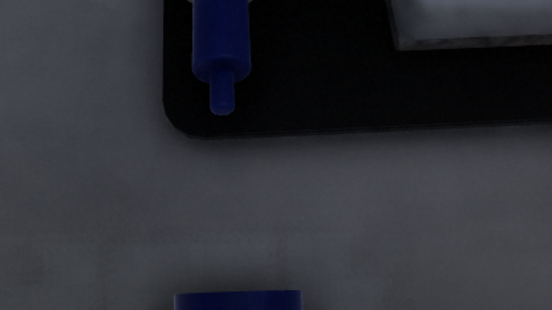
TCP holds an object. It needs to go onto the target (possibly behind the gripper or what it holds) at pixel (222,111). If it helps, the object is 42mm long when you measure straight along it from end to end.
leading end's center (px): [238, 292]
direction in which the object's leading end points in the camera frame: [-0.03, -0.92, 0.38]
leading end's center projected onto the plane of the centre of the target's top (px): [230, 105]
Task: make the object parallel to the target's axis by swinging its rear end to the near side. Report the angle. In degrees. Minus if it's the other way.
6
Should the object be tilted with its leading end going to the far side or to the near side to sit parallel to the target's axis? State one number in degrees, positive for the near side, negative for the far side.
-6
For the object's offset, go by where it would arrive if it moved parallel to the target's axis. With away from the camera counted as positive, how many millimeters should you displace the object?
2.4 mm
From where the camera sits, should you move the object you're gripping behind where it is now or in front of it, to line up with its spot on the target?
Behind
